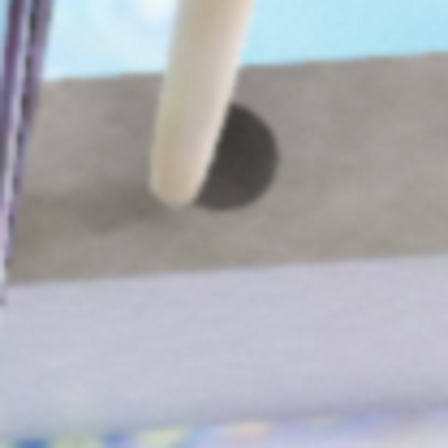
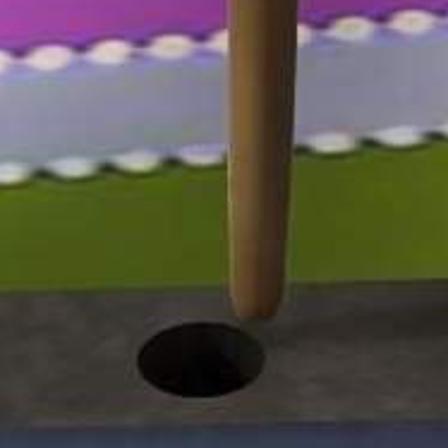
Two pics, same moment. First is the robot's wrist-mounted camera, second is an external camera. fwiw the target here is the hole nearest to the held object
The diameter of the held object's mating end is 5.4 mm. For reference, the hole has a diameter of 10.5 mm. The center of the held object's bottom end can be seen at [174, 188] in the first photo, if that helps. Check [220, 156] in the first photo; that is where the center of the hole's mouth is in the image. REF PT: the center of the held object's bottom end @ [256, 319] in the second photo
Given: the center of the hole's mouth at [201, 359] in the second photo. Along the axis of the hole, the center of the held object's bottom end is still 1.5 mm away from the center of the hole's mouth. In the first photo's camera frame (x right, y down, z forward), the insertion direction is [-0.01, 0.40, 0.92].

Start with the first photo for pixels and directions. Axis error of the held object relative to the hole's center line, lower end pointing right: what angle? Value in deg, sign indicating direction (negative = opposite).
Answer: 0

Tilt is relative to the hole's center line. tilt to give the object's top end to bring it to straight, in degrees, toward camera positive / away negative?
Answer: -6°

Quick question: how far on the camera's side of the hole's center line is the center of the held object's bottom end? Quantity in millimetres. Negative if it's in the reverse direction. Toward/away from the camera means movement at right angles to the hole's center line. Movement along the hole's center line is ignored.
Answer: +4.7

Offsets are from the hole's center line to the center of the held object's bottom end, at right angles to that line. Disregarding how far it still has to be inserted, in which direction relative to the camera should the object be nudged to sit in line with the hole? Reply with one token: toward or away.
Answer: away

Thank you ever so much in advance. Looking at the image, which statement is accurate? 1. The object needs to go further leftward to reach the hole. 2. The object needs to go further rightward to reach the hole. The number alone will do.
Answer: 2

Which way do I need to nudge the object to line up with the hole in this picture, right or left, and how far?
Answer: Right, 3.4 mm
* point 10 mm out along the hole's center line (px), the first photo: [230, 114]
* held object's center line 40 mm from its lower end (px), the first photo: [199, 54]
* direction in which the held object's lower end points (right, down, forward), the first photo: [0.02, 0.30, 0.95]
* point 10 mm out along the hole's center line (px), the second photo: [198, 258]
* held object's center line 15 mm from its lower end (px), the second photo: [261, 155]
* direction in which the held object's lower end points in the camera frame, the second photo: [0.04, 0.85, 0.52]
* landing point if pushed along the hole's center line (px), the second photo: [256, 333]
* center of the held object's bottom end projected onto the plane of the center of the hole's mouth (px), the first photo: [172, 194]

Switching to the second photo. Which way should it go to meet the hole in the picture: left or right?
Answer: Left

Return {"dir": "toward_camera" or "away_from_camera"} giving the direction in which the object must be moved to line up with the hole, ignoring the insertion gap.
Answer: {"dir": "toward_camera"}

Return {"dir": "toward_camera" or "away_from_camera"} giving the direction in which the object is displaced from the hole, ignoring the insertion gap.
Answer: {"dir": "away_from_camera"}
